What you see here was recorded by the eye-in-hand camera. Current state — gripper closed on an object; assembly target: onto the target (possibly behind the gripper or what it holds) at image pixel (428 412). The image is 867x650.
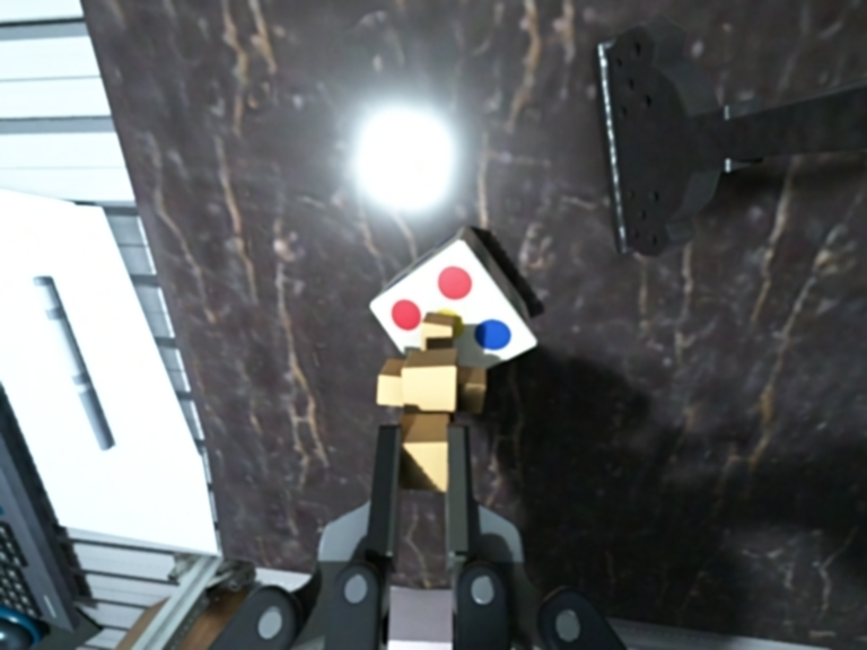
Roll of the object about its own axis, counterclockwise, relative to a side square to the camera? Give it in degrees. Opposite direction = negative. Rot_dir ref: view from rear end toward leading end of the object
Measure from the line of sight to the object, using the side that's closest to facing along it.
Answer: 5.0
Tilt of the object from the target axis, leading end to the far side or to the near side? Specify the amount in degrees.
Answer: 1.4° to the near side
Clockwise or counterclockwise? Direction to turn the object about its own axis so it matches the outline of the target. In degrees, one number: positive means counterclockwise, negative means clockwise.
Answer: -2.0
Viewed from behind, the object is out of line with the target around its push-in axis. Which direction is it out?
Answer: Counterclockwise
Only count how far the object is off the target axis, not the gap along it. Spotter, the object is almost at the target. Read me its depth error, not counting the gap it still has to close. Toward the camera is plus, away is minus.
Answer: -9 mm
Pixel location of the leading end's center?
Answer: (424, 437)
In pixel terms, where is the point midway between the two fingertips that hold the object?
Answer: (424, 435)
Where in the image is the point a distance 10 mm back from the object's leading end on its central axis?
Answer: (423, 458)
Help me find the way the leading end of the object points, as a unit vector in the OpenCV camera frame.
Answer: [0.01, -0.41, 0.91]
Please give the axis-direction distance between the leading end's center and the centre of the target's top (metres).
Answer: 0.002
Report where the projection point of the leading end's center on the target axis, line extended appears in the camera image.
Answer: (427, 416)
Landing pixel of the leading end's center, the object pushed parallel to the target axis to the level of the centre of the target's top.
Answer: (425, 432)
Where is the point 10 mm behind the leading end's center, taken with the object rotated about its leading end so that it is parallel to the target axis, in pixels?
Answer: (419, 456)
